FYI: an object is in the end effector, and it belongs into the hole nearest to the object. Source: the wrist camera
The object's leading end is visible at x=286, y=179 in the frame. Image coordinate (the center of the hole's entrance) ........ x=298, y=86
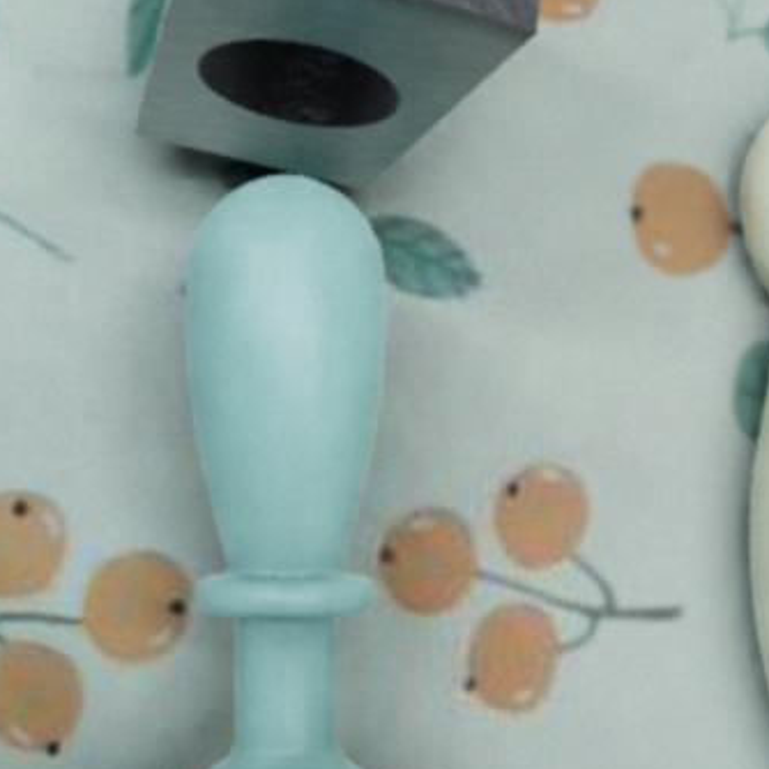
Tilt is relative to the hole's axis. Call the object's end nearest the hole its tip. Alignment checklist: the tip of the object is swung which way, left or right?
left
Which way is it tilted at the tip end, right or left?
left
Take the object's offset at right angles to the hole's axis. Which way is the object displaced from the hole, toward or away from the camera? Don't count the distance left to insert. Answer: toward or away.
away
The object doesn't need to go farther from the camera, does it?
No, it doesn't.
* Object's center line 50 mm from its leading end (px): x=284, y=484
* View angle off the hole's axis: 66°
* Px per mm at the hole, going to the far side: 2.5
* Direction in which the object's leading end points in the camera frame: [0.01, -0.99, 0.13]
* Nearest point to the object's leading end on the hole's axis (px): x=283, y=160
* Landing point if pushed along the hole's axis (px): x=299, y=107
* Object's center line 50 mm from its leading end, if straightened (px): x=228, y=479
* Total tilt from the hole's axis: 10°
